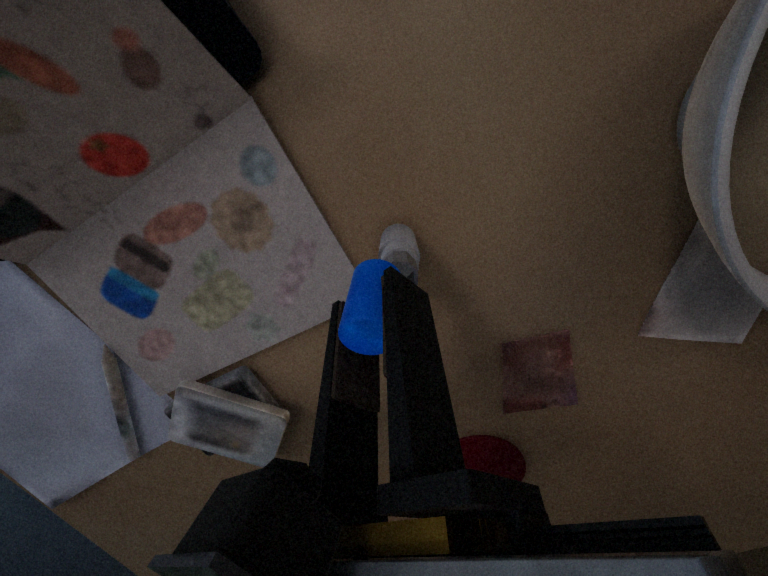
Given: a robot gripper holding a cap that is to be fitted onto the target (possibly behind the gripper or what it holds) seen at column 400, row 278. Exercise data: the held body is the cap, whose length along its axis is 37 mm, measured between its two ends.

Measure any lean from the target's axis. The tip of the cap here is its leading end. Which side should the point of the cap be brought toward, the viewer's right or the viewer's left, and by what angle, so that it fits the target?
The viewer's left, 4°

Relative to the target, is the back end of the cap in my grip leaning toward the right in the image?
No

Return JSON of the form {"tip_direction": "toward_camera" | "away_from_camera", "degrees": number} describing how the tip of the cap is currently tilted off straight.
{"tip_direction": "toward_camera", "degrees": 20}

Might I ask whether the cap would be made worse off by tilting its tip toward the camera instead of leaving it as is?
Yes

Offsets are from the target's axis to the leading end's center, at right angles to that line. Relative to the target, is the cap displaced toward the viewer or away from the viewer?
Toward the viewer

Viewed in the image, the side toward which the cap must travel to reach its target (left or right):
Right

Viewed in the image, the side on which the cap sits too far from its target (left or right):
Left

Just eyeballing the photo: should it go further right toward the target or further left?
It should go further right.
